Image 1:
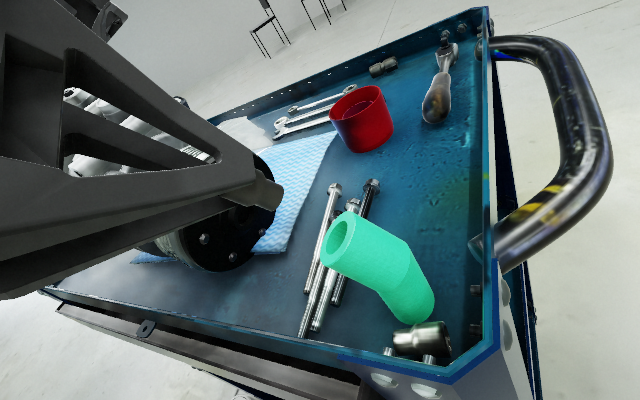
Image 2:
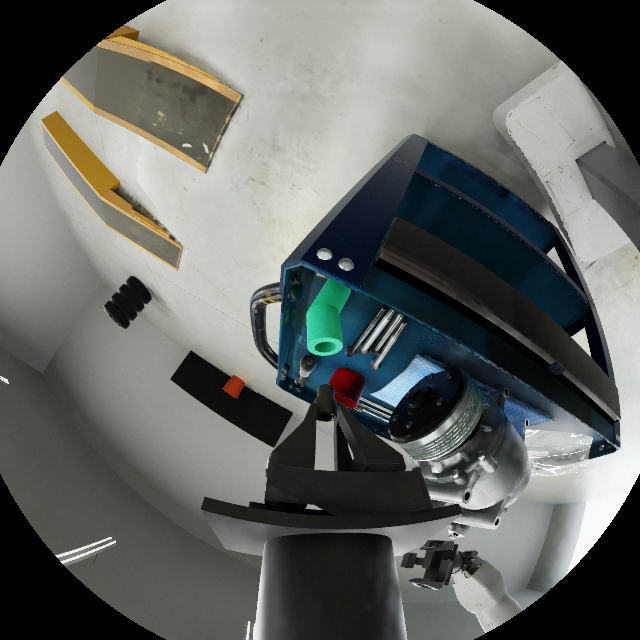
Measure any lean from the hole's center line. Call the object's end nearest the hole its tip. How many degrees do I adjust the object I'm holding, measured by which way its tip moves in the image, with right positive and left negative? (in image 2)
-5°
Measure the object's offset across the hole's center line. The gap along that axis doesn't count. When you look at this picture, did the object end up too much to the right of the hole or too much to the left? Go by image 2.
left
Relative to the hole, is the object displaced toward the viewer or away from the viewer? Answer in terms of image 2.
Away from the viewer
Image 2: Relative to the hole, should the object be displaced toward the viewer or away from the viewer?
Toward the viewer
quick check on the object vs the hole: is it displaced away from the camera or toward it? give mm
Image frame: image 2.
away from the camera, 2.5 mm
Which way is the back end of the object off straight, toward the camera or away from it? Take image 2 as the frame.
Toward the camera, by 12°.
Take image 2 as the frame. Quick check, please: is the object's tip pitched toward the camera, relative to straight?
No
